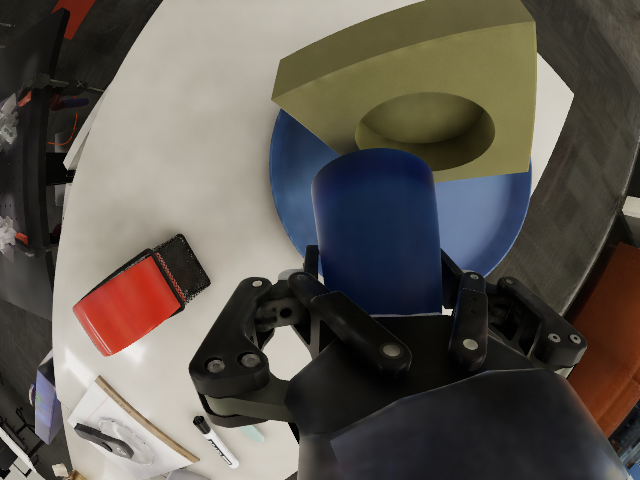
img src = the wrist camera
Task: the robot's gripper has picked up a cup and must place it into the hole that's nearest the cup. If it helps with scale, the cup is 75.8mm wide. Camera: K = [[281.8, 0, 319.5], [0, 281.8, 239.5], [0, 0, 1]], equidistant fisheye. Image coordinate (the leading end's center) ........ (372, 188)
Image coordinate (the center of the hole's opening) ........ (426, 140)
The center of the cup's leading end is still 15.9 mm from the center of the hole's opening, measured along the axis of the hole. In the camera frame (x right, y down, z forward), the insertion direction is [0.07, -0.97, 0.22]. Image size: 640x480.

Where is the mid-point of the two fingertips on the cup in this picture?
(372, 255)
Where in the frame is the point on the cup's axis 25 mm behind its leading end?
(377, 225)
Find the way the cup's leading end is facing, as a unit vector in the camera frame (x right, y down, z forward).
[-0.02, -0.92, 0.40]
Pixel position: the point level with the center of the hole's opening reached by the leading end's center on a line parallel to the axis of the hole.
(373, 165)
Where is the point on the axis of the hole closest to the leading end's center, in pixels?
(428, 166)
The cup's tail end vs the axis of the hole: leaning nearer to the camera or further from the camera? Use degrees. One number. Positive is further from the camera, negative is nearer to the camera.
-10
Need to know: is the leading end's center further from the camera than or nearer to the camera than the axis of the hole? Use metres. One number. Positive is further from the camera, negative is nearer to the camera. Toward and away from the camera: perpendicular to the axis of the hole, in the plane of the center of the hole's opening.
+0.0285
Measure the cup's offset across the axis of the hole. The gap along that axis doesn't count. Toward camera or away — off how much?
28.5 mm away from the camera.
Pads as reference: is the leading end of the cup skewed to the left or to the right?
left
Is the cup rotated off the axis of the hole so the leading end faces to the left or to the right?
left
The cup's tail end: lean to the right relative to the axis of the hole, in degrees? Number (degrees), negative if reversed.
+8
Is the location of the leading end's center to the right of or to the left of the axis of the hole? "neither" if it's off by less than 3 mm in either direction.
left
